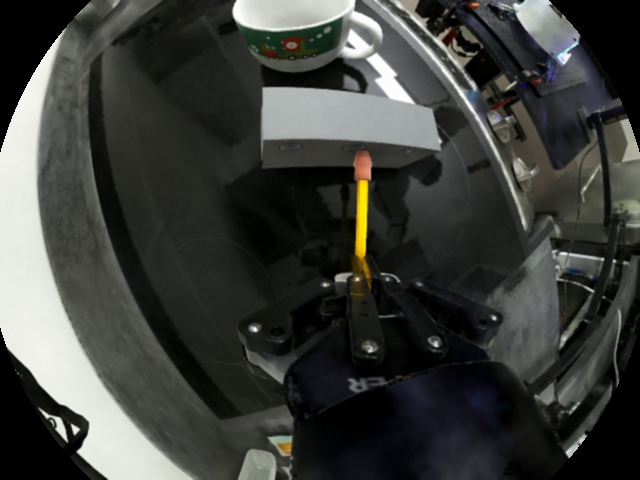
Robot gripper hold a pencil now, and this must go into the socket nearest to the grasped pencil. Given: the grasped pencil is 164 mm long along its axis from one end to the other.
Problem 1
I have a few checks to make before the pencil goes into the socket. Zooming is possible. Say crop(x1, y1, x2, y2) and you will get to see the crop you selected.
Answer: crop(320, 120, 420, 220)
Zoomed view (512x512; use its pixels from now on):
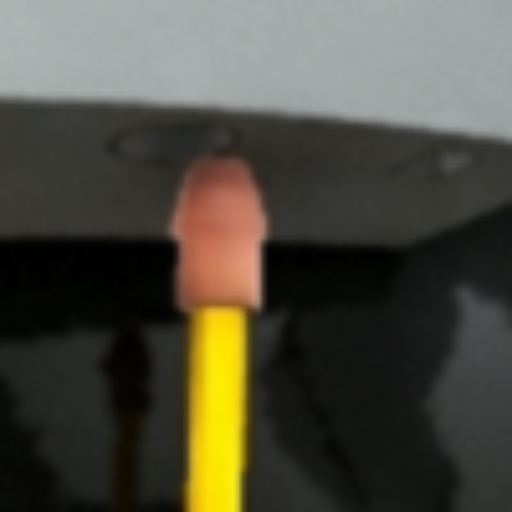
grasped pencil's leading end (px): (219, 160)
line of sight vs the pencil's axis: 75°
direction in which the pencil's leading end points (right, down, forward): [0.02, -0.99, -0.12]
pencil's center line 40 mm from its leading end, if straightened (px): (249, 430)
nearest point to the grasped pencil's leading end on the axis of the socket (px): (176, 159)
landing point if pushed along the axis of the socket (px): (217, 144)
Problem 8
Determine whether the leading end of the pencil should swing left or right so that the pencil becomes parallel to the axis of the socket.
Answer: left
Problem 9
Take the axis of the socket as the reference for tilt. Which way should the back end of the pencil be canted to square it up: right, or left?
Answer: It should be canted right.
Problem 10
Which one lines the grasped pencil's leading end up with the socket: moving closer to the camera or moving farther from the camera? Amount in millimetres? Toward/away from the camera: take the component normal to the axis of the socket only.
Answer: Can't tell exactly from this view: probably between 9.0 mm closer and 1.0 mm farther. A closer look or another angle would help.
